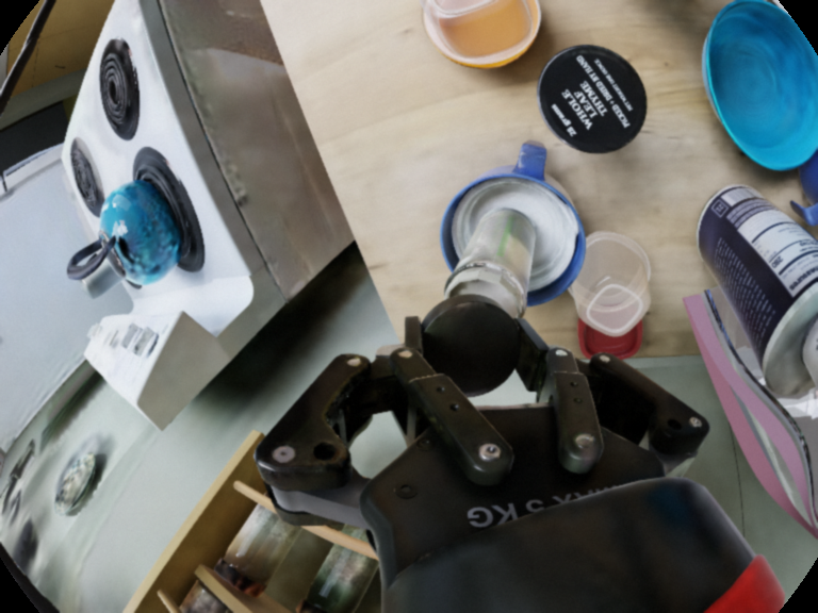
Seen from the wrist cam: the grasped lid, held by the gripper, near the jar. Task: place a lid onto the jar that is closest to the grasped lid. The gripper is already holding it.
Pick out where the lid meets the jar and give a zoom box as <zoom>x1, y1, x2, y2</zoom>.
<zoom>390, 230, 560, 400</zoom>
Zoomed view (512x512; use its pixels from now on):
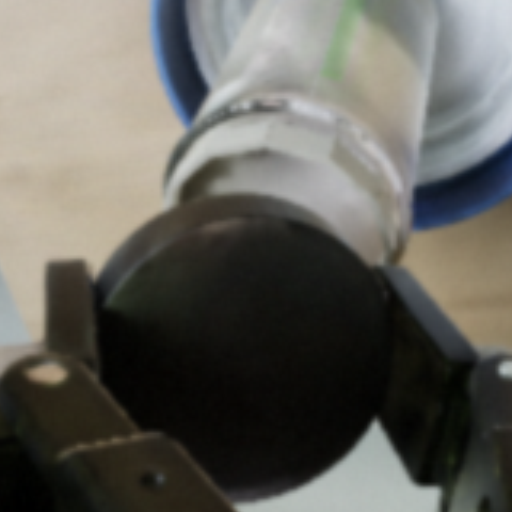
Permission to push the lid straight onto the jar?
No. Tilt the lid's back end 19 degrees to the left and 26 degrees further from the camera, pivoting on its leading end. Shift the lid 1 mm to the right and 1 mm nearer to the camera. Then guide it straight on.
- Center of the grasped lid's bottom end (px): (230, 339)
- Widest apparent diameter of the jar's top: 235 px
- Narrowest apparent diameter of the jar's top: 184 px
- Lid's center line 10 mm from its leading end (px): (243, 365)
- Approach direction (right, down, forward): [0.37, -0.59, 0.72]
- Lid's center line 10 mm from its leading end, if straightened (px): (215, 381)
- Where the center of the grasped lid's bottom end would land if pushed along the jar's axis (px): (263, 247)
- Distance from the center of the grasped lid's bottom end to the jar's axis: 2 mm
